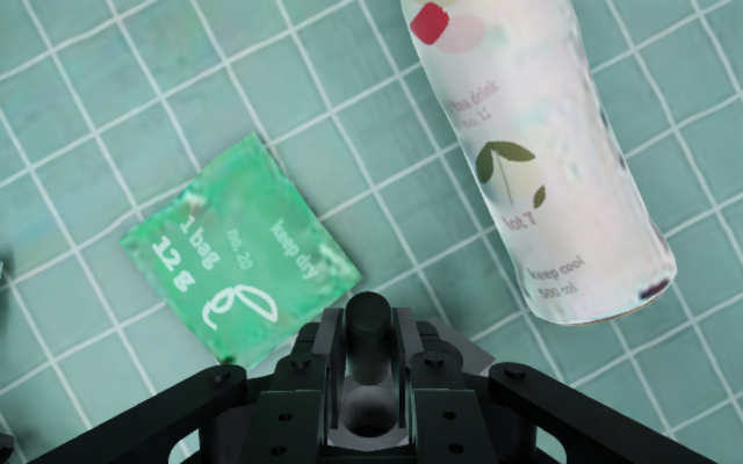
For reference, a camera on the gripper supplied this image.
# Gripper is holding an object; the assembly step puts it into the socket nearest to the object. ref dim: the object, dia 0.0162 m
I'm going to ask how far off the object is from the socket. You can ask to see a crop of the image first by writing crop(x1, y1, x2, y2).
crop(220, 154, 530, 464)
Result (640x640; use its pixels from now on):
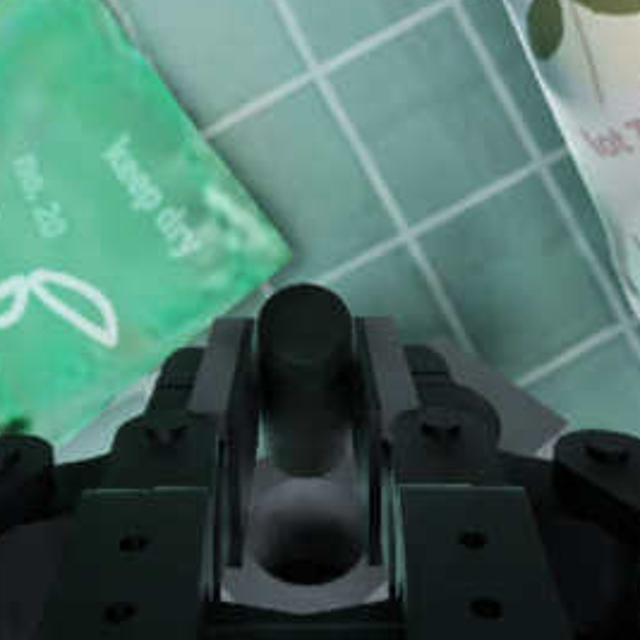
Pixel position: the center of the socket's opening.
[307, 528]
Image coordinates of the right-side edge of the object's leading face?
[351, 432]
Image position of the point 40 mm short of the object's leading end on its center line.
[304, 328]
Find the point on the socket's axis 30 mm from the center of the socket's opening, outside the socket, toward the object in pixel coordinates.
[306, 412]
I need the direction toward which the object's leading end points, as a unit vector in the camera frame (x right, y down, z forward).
[0.00, 0.61, 0.79]
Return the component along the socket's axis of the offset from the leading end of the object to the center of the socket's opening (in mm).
13 mm
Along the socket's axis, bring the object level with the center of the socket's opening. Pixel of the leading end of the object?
[306, 481]
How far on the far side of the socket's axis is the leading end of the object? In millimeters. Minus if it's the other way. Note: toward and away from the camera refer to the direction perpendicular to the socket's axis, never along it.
10
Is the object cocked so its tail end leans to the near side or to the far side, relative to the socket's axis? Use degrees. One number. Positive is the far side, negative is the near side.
-19
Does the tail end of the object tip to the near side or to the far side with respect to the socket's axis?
near side
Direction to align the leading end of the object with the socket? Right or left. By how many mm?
0 mm
